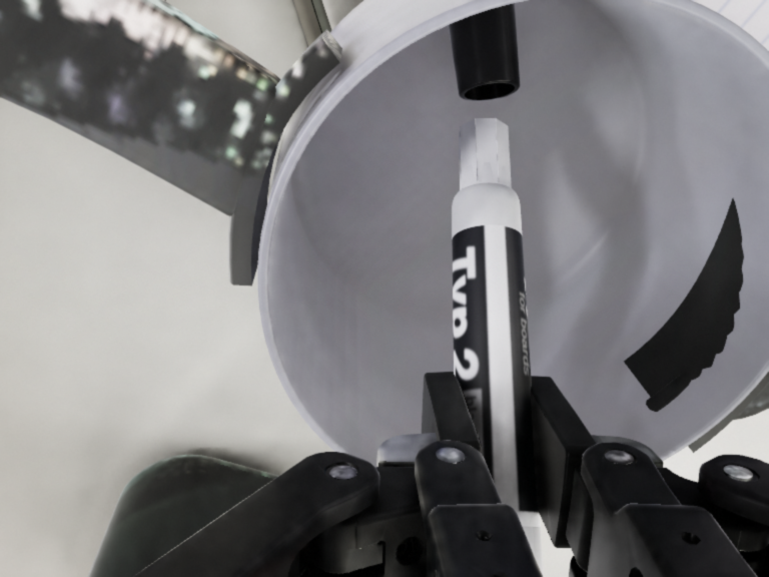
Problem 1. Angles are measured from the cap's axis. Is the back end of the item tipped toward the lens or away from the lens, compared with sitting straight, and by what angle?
Toward the lens, 17.5°

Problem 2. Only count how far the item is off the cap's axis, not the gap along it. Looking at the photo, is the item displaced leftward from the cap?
Yes

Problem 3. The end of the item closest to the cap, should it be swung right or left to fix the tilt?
It should be swung left.

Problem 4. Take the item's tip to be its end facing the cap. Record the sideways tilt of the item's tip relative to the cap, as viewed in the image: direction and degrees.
Right, 3.4°

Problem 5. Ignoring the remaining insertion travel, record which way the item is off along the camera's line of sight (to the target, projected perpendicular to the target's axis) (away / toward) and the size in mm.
Toward, 4 mm

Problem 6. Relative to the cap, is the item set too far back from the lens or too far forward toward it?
Too far forward toward the lens, 4 mm.

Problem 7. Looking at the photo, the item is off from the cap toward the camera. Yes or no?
Yes
